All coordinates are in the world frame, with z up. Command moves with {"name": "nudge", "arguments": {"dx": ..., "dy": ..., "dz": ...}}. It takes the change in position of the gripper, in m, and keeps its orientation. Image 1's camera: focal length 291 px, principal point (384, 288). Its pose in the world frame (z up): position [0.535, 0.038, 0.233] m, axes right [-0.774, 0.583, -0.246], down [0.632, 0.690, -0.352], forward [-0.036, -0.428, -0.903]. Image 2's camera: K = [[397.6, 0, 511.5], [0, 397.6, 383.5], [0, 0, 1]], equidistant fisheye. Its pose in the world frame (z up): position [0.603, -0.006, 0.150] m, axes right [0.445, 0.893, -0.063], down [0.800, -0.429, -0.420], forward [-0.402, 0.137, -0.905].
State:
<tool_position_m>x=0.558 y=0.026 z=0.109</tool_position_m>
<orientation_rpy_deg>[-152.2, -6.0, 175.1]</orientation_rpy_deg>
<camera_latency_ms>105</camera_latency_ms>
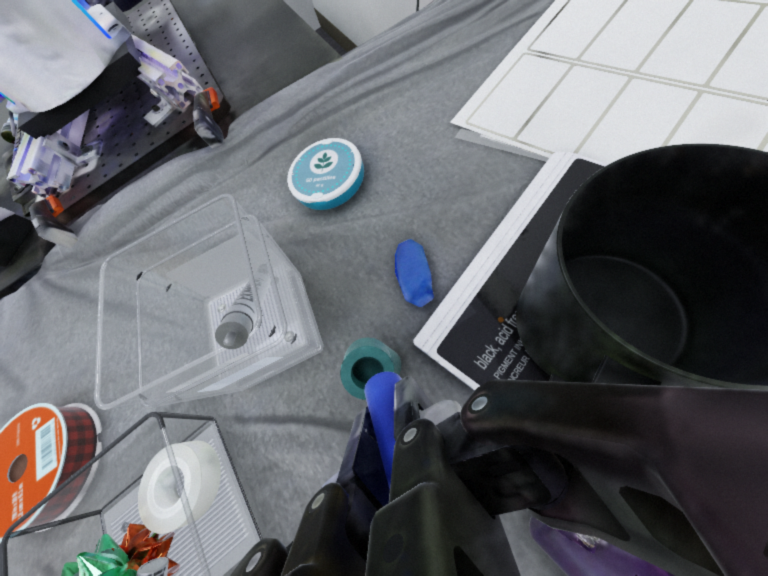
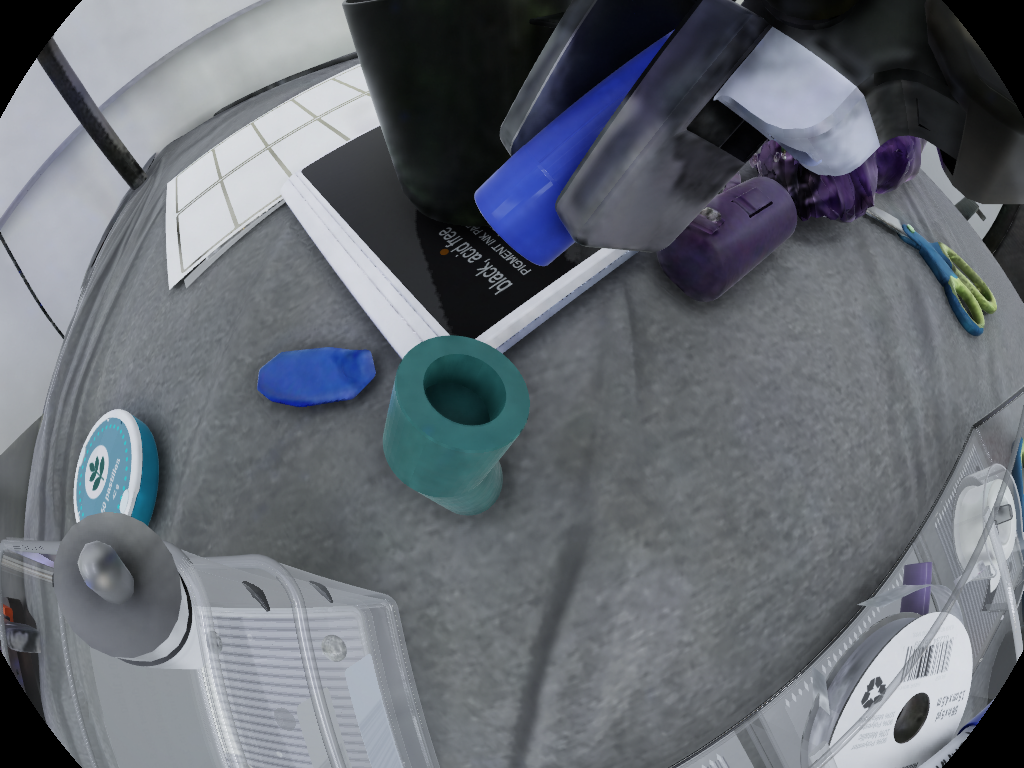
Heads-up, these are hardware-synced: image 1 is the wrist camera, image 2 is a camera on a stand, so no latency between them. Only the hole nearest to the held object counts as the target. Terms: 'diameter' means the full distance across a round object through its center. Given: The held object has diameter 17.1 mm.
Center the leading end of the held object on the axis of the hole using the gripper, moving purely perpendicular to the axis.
{"name": "nudge", "arguments": {"dx": 0.008, "dy": -0.001, "dz": 0.001}}
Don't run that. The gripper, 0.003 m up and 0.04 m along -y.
{"name": "nudge", "arguments": {"dx": 0.000, "dy": -0.040, "dz": 0.003}}
